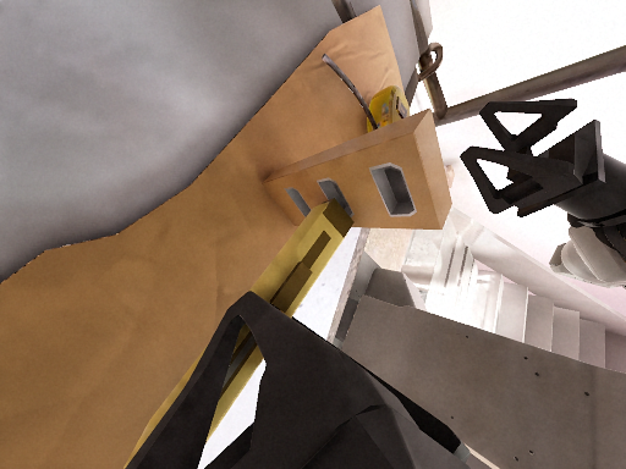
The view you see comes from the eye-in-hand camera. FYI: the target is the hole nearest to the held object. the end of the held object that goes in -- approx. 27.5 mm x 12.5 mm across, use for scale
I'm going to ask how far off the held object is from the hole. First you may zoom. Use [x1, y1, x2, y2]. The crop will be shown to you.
[250, 140, 450, 340]
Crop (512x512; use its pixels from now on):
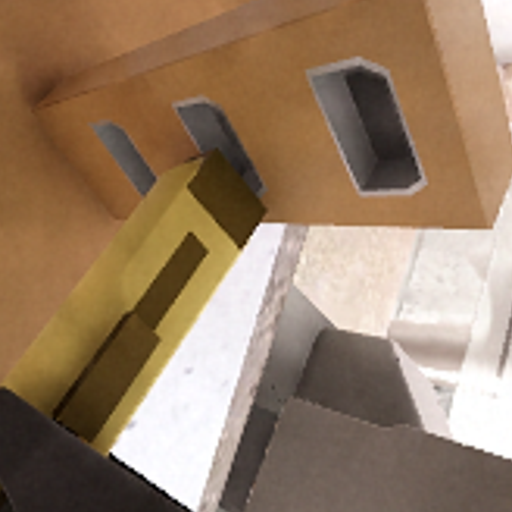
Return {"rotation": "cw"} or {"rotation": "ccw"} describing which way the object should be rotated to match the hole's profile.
{"rotation": "cw"}
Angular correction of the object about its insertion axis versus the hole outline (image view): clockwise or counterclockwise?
clockwise
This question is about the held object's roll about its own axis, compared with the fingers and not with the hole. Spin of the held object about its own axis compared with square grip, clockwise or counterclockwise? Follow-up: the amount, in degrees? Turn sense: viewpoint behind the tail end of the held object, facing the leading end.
counterclockwise, 10°
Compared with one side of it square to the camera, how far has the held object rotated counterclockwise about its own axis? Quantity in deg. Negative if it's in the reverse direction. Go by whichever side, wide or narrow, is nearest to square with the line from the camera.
-24
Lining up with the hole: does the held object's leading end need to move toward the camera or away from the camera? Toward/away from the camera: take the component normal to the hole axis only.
toward
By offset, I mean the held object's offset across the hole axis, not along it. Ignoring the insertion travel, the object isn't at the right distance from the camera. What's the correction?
Bring it closer to the camera.
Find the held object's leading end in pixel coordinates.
[227, 184]
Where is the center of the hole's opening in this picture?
[222, 151]
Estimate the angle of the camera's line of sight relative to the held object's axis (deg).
55°
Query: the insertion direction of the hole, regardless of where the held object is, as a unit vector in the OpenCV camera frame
[0.56, -0.71, 0.42]
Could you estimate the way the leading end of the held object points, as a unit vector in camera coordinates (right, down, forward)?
[0.54, -0.72, 0.43]
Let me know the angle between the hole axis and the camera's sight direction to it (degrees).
53°
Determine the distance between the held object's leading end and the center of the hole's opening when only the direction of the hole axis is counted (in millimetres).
1 mm
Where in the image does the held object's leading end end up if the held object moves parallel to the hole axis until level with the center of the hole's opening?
[229, 181]
